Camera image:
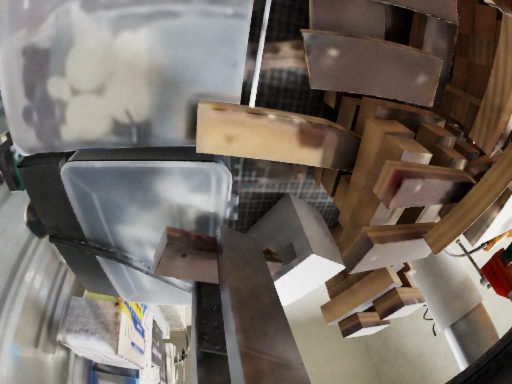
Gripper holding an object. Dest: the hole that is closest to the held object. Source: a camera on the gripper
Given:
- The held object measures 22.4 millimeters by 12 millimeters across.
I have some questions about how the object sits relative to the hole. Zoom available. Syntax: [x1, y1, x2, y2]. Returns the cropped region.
[130, 130, 360, 360]
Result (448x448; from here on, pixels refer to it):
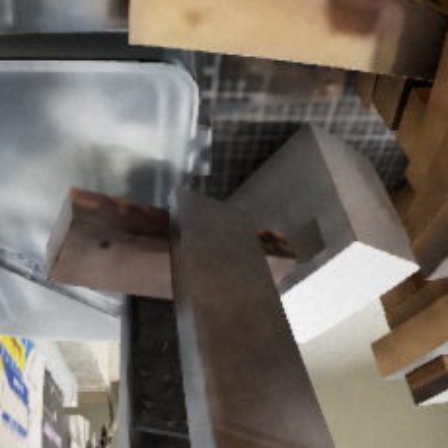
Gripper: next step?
Swing the object's tail end 7.7 degrees toward the top of the picture, pivoting on its leading end. Roll it 11.0 degrees clockwise, as seen from its tail end. Shift the object 8.6 mm toward the top of the picture and 6.7 mm to the far side. Then push it straight in.
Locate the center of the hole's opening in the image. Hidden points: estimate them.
(296, 251)
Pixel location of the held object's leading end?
(270, 270)
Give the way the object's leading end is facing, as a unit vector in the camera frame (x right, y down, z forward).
[0.79, 0.29, 0.54]
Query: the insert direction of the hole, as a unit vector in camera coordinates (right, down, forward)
[0.77, 0.42, 0.49]
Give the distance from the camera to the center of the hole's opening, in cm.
15.6 cm
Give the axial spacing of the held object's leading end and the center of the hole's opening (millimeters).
13.7
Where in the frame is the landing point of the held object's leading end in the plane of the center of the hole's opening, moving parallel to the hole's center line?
(301, 279)
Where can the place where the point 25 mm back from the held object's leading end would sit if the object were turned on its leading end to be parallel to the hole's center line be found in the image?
(205, 249)
